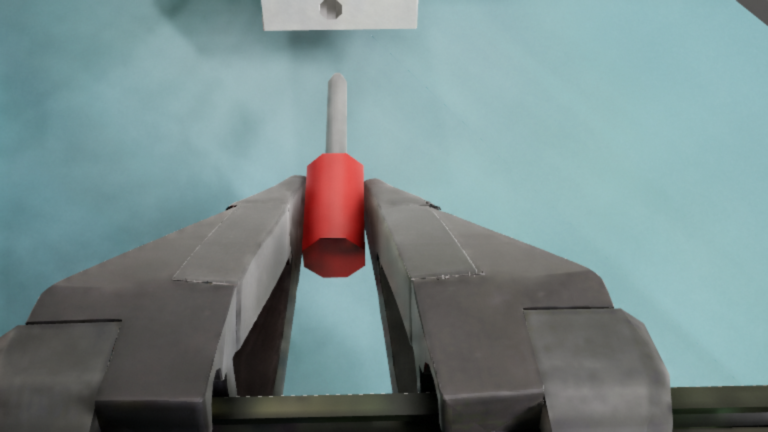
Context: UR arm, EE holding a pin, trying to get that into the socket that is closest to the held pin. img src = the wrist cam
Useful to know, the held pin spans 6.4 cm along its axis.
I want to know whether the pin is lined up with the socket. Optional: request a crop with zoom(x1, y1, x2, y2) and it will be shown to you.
zoom(190, 0, 410, 220)
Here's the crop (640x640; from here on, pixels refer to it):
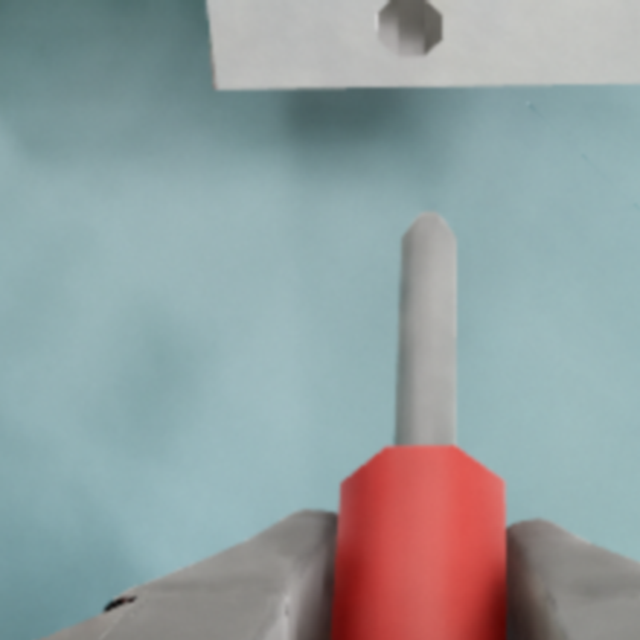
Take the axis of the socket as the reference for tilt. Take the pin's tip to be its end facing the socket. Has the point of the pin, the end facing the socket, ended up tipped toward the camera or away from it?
Toward the camera
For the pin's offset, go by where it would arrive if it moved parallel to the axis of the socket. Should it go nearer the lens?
Yes
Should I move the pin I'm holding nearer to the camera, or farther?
I should move it nearer.
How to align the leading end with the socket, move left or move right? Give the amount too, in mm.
Left, 2.1 mm
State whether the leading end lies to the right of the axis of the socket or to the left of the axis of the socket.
Right
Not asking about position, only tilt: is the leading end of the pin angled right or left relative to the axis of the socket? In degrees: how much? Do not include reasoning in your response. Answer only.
Right, 1°
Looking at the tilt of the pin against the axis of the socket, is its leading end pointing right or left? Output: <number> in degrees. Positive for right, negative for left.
1
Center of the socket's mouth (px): (409, 27)
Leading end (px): (429, 221)
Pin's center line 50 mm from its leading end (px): (421, 612)
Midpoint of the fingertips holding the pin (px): (422, 576)
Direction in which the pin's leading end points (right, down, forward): [-0.03, -0.73, 0.68]
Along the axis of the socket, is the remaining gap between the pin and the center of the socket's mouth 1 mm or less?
No
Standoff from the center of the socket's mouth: 21.9 mm
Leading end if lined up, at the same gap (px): (407, 146)
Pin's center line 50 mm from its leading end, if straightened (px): (429, 590)
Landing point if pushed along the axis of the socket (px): (429, 99)
